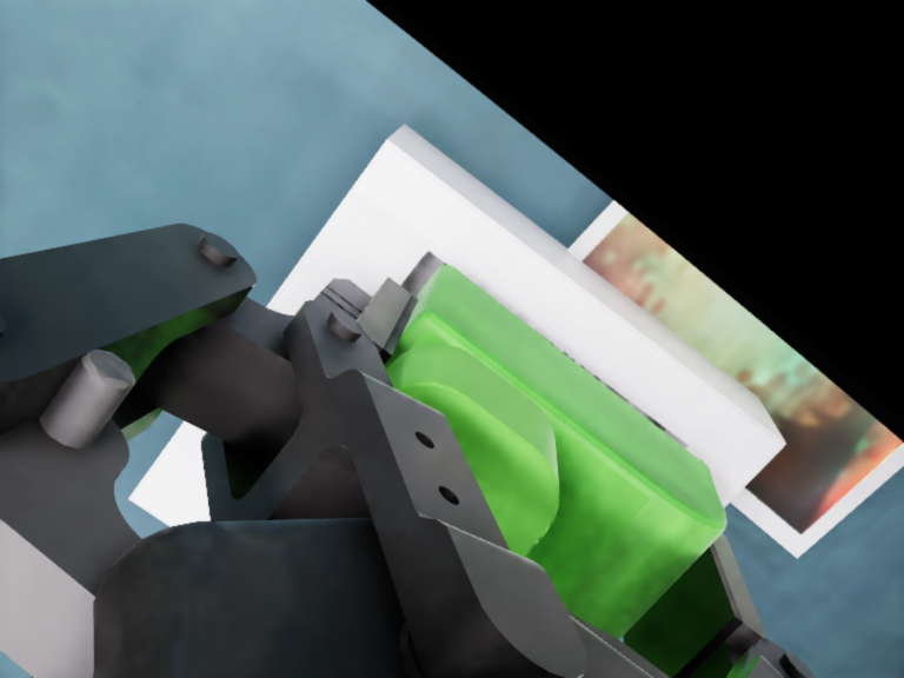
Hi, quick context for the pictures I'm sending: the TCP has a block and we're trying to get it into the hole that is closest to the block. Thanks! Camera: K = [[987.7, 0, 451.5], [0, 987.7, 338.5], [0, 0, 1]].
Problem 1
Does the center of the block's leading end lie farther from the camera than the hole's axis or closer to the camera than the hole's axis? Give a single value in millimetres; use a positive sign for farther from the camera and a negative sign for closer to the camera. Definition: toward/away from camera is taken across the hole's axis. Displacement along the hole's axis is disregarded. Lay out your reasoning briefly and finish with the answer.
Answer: Leading end at (474, 484), hole at (461, 468)
Gap along the axis ≈ 12.4 mm
Pushed straight in, it lands at (477, 457)
Its miss has a component of 13.2 px closer to the camera
Scale that way ≈ 4.43 px/mm
Offset = 13.2 / 4.43 = 3.0 mm
So: -3.0
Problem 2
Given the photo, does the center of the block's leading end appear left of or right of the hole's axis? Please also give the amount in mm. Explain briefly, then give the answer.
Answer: Leading end at (474, 484), hole at (461, 468)
Gap along the axis ≈ 12.4 mm
Pushed straight in, it lands at (477, 457)
Its miss has a component of 14.8 px right
Scale that way ≈ 4.86 px/mm
Offset = 14.8 / 4.86 = 3.0 mm
So: right, 3.0 mm
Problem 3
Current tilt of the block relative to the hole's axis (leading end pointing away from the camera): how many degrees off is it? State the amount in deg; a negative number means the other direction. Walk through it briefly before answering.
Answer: If it were straight, the block would be seen about 27° from end-on
It's seen about 24° from end-on
Its rear end leans 27 - 24 = 3° closer to the camera, so its leading end points farther from the camera
So: 3
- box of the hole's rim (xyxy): [243, 249, 689, 660]
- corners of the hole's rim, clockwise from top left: (427, 249), (689, 446), (490, 660), (243, 490)
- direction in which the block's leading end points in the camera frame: [0.07, -0.26, 0.96]
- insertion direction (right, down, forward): [0.07, -0.31, 0.95]
